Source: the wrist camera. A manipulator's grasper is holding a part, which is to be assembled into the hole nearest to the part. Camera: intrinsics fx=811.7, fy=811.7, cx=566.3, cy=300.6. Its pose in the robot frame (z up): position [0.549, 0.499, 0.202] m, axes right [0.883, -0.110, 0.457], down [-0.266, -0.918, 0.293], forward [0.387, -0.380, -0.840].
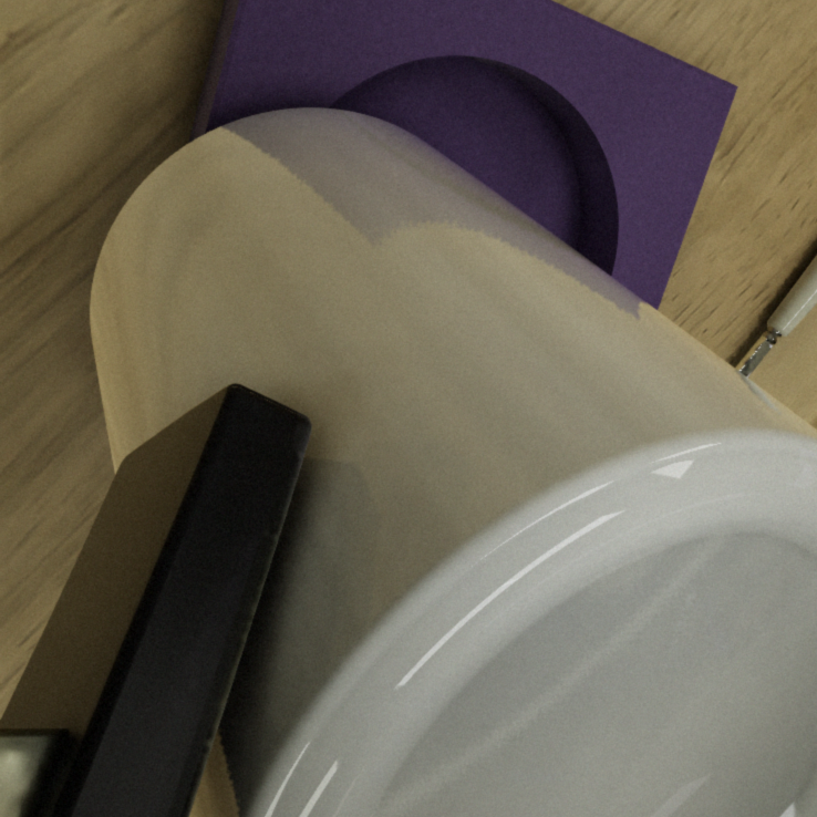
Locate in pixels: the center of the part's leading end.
[317, 308]
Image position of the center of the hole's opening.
[459, 250]
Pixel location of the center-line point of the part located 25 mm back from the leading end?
[346, 352]
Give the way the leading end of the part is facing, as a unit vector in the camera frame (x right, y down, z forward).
[-0.47, -0.32, 0.82]
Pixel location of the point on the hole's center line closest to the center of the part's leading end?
[463, 252]
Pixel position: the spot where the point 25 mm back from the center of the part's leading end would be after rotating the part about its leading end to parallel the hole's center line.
[343, 348]
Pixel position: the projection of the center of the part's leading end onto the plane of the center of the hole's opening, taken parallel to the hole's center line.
[314, 304]
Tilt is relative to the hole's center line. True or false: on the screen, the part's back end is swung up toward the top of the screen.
False
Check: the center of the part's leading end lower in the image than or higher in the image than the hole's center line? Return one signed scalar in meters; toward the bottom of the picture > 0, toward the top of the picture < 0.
0.008
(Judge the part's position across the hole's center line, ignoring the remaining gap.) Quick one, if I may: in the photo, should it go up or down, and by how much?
Up, 8 mm
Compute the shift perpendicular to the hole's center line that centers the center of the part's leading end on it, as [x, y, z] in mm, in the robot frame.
[34.2, 3.8, 0.0]
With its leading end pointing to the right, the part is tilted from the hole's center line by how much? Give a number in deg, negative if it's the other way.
-1
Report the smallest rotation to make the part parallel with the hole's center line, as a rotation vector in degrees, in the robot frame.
[-2, -1, 0]
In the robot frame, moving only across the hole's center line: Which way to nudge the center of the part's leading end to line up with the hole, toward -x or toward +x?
+x
